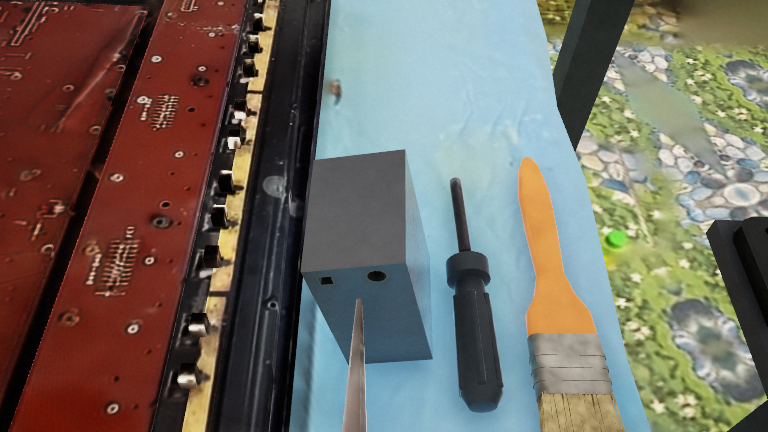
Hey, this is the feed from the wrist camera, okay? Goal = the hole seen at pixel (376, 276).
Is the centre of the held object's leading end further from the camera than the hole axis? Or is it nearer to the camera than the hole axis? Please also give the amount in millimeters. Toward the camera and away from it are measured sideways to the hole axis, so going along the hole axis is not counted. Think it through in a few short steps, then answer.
Leading end at (359, 300), hole at (376, 276)
Gap along the axis ≈ 12.5 mm
Pushed straight in, it lands at (360, 270)
Its miss has a component of 5.6 px nearer to the camera
Scale that way ≈ 1.54 px/mm
Offset = 5.6 / 1.54 = 3.6 mm
Answer: nearer, 3.6 mm
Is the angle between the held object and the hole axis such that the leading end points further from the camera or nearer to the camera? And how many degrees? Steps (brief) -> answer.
If it were straight, the held object would be seen about 59° from end-on
It's seen about 47° from end-on
Its rear end leans 59 - 47 = 12° nearer to the camera, so its leading end points further from the camera
Answer: further, 12°
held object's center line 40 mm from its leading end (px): (355, 399)
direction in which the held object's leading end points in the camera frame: [0.00, -0.63, 0.77]
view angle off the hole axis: 57°
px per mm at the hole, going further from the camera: 1.5
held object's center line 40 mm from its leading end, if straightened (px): (353, 412)
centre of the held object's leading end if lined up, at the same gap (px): (375, 306)
